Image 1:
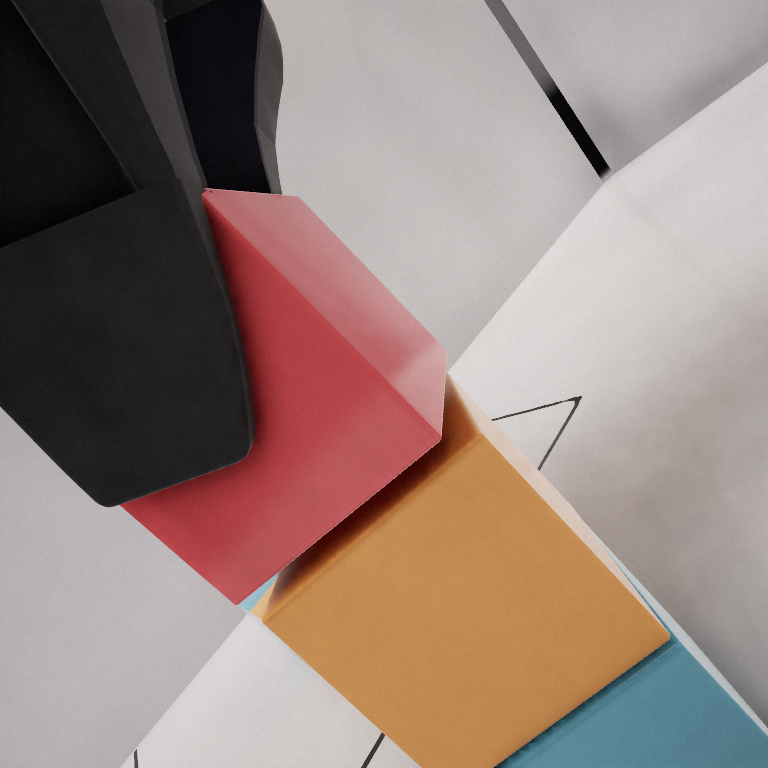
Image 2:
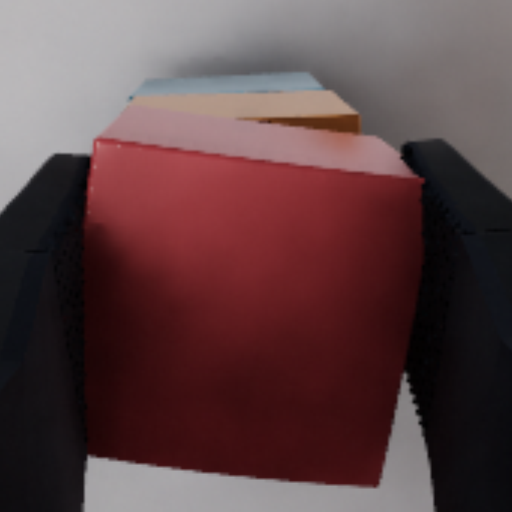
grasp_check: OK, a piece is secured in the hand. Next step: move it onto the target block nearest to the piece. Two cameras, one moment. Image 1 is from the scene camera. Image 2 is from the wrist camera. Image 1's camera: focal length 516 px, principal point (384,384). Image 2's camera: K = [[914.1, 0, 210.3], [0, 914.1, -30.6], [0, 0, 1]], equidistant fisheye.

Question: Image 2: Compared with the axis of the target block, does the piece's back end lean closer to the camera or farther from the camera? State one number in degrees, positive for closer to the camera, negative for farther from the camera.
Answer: 1

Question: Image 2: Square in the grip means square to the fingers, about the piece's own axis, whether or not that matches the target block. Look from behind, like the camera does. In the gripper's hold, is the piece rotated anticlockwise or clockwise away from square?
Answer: It's rotated clockwise by 9 degrees.

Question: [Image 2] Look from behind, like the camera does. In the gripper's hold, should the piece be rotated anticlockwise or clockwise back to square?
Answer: It should be rotated anticlockwise by 9 degrees.

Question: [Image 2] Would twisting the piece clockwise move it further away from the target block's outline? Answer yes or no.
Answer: Yes

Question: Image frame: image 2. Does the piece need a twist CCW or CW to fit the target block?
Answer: It needs a 10° twist CCW.

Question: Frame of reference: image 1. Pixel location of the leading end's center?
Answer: (357,462)

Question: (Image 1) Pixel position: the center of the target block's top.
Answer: (369,473)

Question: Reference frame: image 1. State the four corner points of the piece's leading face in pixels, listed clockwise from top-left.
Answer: (310,474), (449,352), (443,440), (235,609)

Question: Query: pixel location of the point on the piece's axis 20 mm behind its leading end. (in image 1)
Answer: (270,377)

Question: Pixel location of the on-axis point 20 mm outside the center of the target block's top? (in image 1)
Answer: (284,388)

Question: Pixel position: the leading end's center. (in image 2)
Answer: (237,244)

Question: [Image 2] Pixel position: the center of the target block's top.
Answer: (238,240)

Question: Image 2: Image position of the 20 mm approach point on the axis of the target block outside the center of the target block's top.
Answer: (240,277)

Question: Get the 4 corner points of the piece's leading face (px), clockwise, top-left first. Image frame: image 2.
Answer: (128,103), (380,136), (340,373), (98,342)

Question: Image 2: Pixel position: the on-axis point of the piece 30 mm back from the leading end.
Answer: (241,303)

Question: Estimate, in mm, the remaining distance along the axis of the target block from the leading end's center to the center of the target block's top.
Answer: 2.9 mm

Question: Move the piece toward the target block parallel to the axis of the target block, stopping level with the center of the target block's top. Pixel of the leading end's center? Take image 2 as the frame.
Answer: (237,239)

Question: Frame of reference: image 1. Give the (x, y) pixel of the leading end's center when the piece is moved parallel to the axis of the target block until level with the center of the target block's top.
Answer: (369,474)
